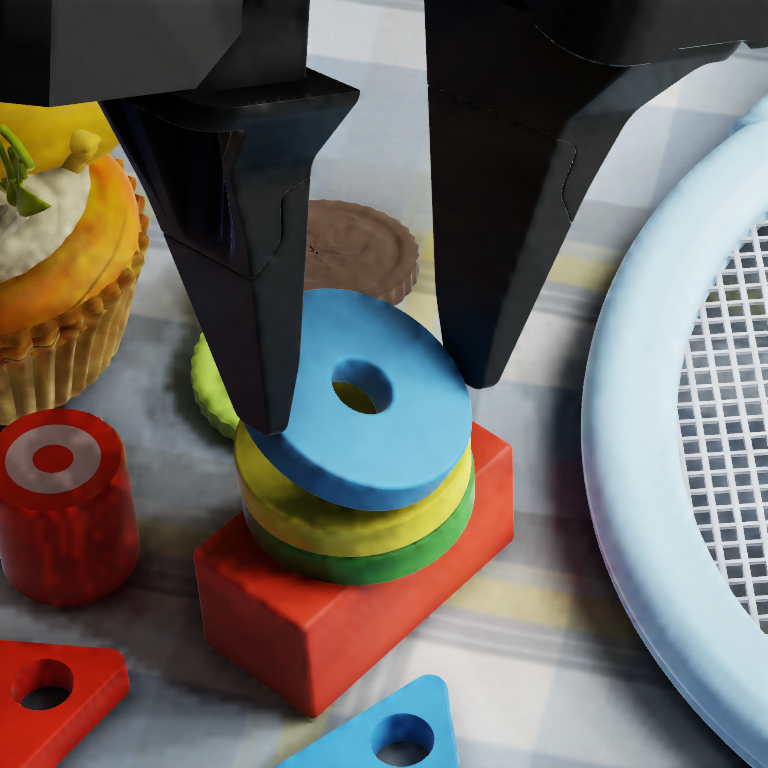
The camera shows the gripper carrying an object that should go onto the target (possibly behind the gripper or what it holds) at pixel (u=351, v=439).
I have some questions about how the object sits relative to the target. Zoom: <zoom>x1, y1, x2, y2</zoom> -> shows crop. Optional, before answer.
<zoom>190, 300, 600, 710</zoom>
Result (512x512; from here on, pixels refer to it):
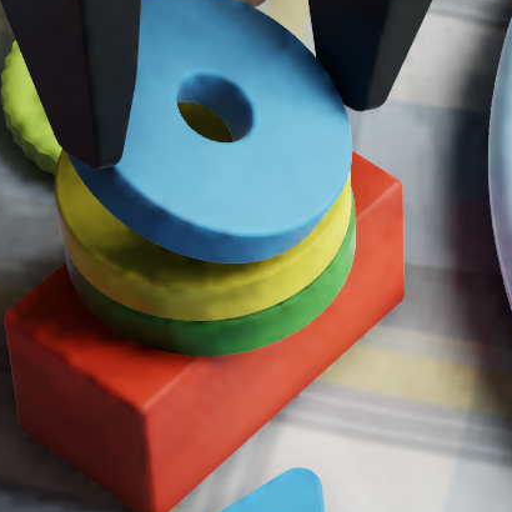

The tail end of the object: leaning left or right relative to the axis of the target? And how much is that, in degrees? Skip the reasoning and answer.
right, 25.6°

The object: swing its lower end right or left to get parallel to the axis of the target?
right

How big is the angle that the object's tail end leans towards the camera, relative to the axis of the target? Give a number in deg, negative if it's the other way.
6.4

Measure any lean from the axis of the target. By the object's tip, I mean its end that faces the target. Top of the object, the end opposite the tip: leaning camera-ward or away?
Camera-ward

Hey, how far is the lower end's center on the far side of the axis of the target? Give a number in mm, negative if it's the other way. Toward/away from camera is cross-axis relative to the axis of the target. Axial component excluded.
-2.2

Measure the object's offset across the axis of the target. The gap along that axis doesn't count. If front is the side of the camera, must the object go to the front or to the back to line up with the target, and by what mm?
To the back, 2.2 mm.

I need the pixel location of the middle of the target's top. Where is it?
(202,173)

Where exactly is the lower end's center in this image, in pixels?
(194,137)

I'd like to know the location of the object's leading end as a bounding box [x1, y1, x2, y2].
[54, 15, 330, 264]

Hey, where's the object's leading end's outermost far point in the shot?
(191,19)

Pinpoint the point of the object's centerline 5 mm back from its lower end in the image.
(207,118)

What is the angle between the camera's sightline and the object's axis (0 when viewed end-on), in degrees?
43.0°

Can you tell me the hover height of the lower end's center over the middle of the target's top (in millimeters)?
10.5 mm

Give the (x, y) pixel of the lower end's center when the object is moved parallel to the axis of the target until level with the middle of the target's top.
(198,184)
